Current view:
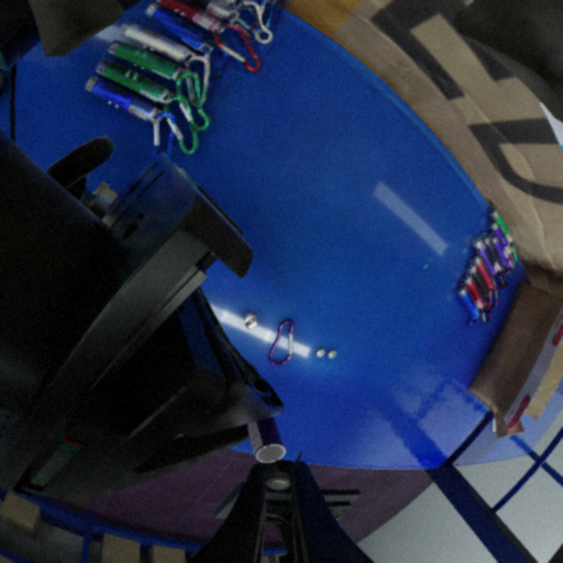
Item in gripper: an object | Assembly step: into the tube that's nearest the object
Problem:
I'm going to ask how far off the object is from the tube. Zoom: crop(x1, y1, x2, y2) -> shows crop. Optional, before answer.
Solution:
crop(220, 400, 330, 510)
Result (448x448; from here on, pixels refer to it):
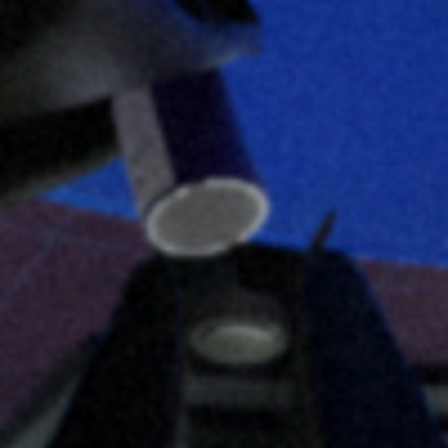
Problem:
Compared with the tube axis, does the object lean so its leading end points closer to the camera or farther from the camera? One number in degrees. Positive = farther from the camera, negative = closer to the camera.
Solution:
4.4
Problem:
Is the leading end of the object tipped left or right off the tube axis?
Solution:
Right
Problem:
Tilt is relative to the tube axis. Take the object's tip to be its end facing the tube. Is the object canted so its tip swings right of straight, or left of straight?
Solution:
Right
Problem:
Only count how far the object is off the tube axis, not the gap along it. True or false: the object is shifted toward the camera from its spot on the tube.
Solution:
True
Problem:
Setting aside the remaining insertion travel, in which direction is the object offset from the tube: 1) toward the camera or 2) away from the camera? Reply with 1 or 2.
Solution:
1
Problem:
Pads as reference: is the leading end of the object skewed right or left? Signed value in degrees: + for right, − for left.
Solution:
-0.1
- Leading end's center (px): (239, 315)
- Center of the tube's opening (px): (207, 218)
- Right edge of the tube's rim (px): (260, 203)
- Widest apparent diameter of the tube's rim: 109 px
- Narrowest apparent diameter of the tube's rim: 62 px
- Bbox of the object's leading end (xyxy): [190, 288, 288, 340]
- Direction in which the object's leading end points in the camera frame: [0.01, -0.27, 0.96]
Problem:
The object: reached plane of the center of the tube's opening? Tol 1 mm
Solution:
No
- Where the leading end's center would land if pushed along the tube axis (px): (207, 209)
